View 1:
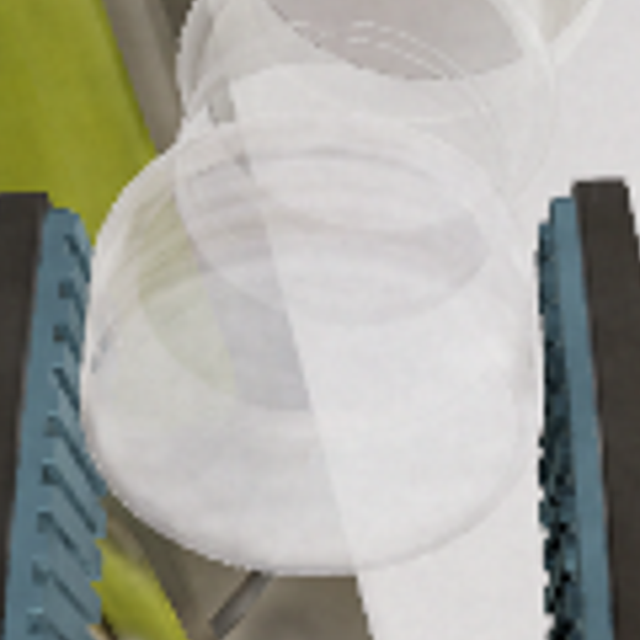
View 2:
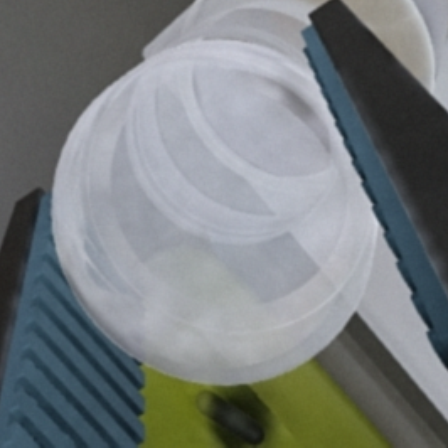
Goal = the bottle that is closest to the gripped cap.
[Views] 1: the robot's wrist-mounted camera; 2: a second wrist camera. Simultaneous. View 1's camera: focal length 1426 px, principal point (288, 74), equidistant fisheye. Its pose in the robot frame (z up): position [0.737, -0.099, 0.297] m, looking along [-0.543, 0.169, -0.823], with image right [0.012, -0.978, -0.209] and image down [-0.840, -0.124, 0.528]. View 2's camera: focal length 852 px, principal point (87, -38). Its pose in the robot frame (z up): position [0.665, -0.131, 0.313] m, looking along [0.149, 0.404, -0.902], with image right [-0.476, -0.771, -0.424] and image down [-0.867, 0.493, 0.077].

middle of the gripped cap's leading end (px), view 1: (313, 287)
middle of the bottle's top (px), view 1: (338, 184)
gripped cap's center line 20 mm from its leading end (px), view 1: (311, 437)
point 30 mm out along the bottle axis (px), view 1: (272, 397)
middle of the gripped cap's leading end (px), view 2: (224, 186)
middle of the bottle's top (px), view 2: (228, 135)
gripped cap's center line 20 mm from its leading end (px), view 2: (202, 221)
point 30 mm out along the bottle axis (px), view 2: (161, 199)
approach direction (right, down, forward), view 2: [0.42, -0.08, 0.90]
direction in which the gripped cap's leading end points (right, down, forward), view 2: [0.29, 0.04, 0.96]
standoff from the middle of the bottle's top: 10.0 mm
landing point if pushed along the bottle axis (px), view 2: (242, 166)
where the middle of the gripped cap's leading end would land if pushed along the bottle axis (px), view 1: (333, 223)

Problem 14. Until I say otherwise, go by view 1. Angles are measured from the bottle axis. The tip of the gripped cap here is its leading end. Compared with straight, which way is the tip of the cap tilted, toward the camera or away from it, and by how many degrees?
Away from the camera, 4°

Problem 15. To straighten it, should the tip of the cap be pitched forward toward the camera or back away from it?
The tip should be pitched forward toward the camera.

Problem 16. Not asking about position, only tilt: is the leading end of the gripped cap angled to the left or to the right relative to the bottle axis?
left

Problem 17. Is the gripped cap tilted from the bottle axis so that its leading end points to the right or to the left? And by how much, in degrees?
left, 10 deg

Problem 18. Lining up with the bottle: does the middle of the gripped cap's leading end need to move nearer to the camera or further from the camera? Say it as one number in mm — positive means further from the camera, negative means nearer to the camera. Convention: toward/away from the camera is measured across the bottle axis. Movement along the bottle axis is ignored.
-5.0

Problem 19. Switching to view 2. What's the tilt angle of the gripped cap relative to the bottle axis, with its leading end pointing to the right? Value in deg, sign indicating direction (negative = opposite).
-8
